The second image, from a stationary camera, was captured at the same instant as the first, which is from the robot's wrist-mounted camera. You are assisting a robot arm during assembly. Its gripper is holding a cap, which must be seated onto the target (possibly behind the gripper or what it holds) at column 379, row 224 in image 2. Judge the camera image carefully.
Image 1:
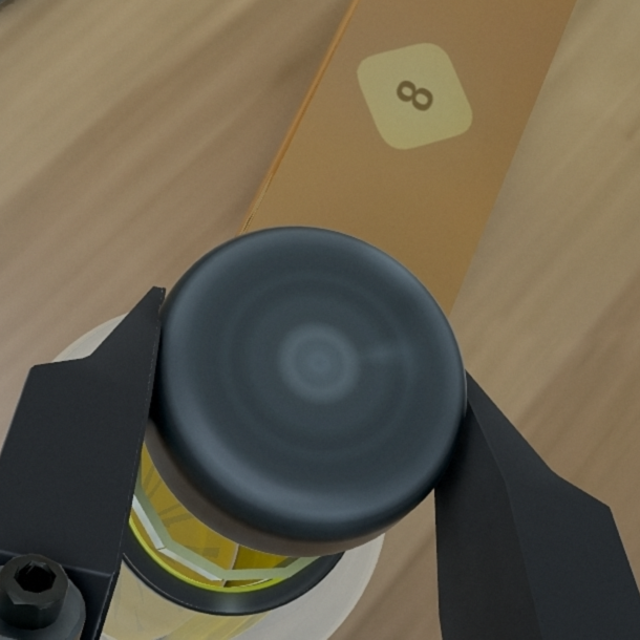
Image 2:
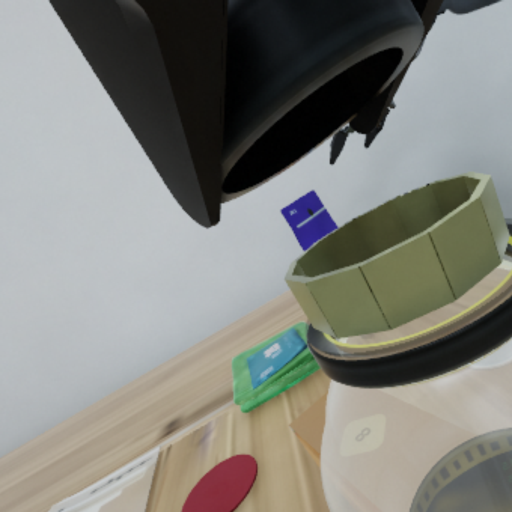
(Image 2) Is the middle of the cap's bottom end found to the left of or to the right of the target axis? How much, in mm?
Left, 3.5 mm
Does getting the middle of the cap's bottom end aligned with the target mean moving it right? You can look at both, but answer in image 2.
Yes
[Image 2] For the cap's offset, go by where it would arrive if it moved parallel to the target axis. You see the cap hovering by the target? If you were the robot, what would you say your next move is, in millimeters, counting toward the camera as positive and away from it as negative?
+4.6 mm
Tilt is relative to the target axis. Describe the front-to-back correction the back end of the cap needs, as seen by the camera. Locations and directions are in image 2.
Leaning toward the camera
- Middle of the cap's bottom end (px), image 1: [292, 398]
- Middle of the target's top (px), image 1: [252, 454]
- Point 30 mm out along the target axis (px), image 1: [301, 426]
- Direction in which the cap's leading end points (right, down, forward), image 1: [-0.23, 0.44, 0.87]
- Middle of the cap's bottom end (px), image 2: [310, 129]
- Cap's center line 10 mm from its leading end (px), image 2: [270, 67]
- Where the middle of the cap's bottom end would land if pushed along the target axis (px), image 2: [358, 228]
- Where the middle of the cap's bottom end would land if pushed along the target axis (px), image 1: [266, 416]
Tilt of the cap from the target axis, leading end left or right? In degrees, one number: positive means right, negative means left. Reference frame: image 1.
-0.7
